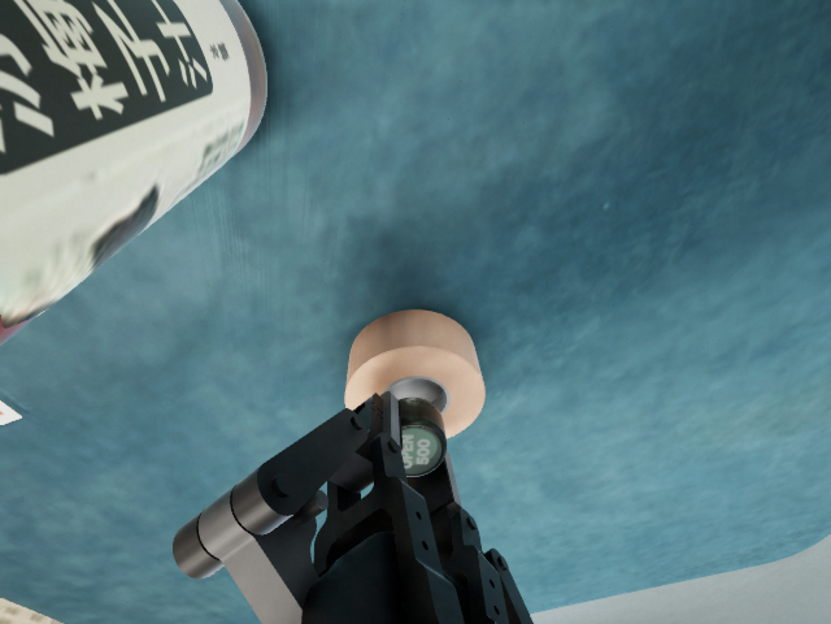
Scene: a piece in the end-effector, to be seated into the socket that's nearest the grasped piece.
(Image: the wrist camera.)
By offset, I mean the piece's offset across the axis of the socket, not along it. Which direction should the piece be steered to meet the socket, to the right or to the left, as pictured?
It should be steered to the right.
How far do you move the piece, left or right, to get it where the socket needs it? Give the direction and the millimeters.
2.7 mm right
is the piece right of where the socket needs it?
no
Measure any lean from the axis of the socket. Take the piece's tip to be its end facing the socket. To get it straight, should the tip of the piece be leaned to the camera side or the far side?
Lean it 15.4° to the camera side.
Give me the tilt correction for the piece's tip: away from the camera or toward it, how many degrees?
Toward the camera, 15.4°
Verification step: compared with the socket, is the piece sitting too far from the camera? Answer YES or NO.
NO
